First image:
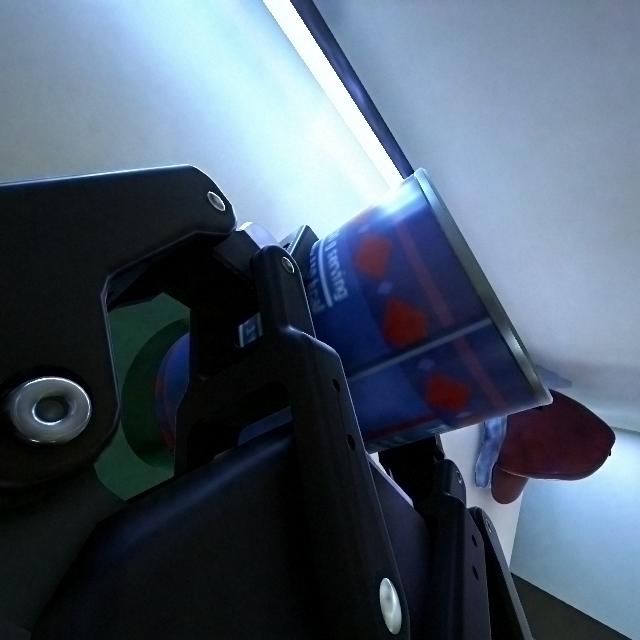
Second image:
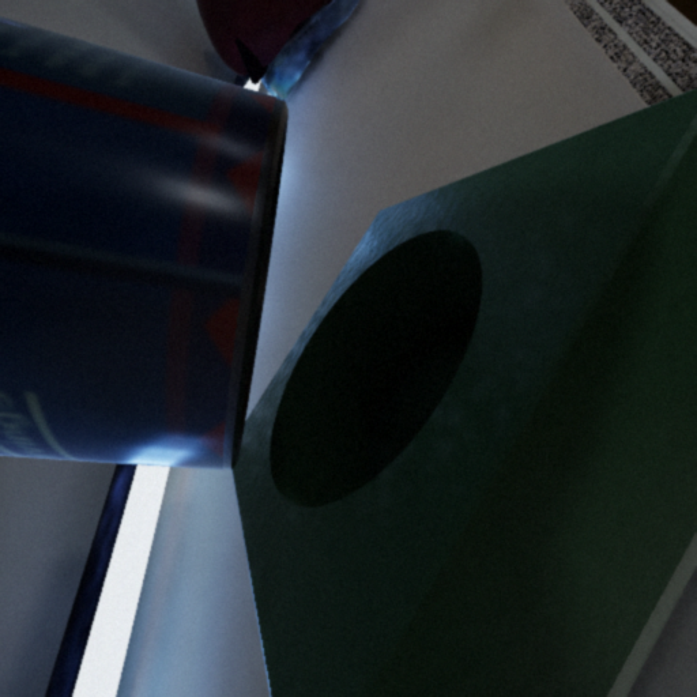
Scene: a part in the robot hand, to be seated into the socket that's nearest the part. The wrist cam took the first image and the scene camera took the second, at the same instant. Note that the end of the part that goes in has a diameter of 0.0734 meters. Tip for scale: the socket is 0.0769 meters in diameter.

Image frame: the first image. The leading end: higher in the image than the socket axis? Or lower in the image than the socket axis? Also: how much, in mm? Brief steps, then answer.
Leading end at (232, 401), socket at (199, 391)
Gap along the axis ≈ 28.1 mm
Pushed straight in, it lands at (193, 393)
Its miss has a component of 4.0 px down in the image
Scale that way ≈ 2.06 px/mm
Offset = 4.0 / 2.06 = 1.9 mm
Final answer: 1.9 mm lower
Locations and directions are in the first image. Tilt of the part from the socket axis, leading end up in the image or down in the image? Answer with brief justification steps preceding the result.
Leading end at (232, 401)
50 mm back along its center line: (317, 360)
If it were straight, that would be at (326, 420)
The difference has a component of 56.9 px up in the image
At about 2.69 px/mm, that's 56.9 / 2.69 = 21.2 mm
Its rear end leans asin(21.2 / 50) = 25° that way, so its leading end points down in the image
Final answer: down
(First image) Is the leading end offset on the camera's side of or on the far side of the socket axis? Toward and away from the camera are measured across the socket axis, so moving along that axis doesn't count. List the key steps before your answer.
The first image: leading end at (232, 401), socket at (199, 391)
The second image: leading end at (262, 295), socket at (354, 354)
Let g be the gap along the axis, d the offset away from the first image's camera, and s the offset downward in the first image
s ≈ 2.0 mm
In the first image it looks 14.9 mm out along the axis: 0.63 g + 0.78 d - 0.01 s = 14.9
In the second image it looks 23.9 mm out along the axis: 0.91 g + 0.34 d - 0.24 s = 23.9
Solving: g = 28.1 mm, d = -3.6 mm
Final answer: camera's side
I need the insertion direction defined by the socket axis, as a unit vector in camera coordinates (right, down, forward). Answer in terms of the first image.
[-0.85, 0.00, 0.53]
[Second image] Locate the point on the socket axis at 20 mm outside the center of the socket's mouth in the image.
(290, 312)
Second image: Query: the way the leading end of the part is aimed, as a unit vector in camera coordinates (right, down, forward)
[0.96, 0.14, 0.22]
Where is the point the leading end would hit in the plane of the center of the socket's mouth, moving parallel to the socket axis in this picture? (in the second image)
(358, 358)
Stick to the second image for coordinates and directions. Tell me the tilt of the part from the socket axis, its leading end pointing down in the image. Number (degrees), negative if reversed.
-24
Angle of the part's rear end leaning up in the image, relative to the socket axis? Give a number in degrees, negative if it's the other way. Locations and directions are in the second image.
-24
